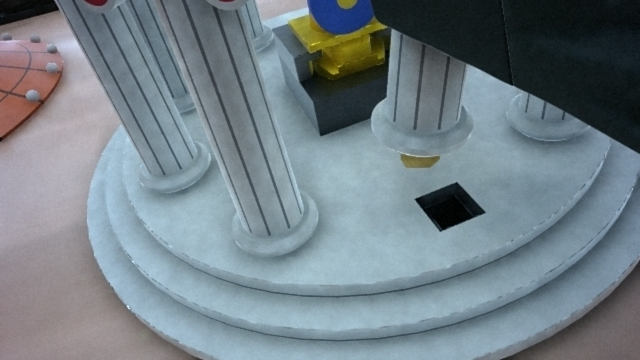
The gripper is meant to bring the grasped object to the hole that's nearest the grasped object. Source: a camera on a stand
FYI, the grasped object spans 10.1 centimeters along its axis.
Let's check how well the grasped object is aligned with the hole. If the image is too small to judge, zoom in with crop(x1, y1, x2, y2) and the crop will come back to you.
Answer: crop(310, 20, 550, 260)
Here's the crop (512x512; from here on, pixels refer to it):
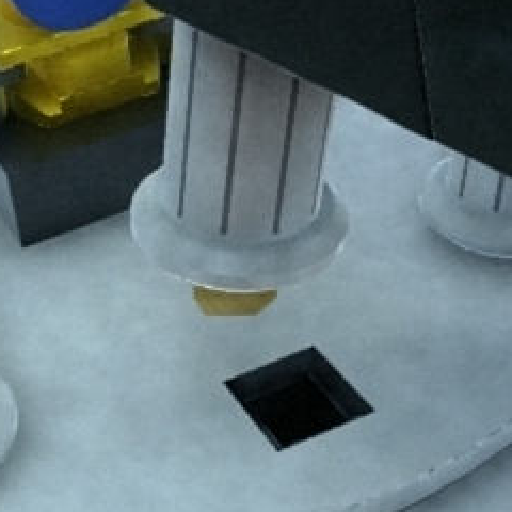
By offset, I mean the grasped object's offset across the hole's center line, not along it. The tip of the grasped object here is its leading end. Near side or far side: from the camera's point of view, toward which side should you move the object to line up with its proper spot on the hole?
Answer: Near side
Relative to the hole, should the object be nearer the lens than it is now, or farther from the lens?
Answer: Nearer
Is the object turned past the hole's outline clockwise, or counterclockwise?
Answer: clockwise
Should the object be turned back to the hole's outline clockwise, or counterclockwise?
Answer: counterclockwise
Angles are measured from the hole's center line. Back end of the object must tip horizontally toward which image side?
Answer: Left
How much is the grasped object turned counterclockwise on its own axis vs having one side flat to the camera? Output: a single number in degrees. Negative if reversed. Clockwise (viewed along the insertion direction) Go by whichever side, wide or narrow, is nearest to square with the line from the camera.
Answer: 11
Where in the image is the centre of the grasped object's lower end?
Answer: (227, 299)
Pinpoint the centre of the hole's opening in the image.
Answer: (296, 395)
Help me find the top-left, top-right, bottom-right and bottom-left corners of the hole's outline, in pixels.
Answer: (226, 382), (312, 347), (371, 409), (278, 448)
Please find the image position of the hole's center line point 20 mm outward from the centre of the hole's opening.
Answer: (299, 288)
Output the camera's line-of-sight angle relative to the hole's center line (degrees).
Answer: 43°
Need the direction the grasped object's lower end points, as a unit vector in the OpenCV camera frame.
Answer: [0.05, 0.73, 0.68]
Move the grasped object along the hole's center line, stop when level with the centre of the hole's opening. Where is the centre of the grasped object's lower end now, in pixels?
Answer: (230, 375)
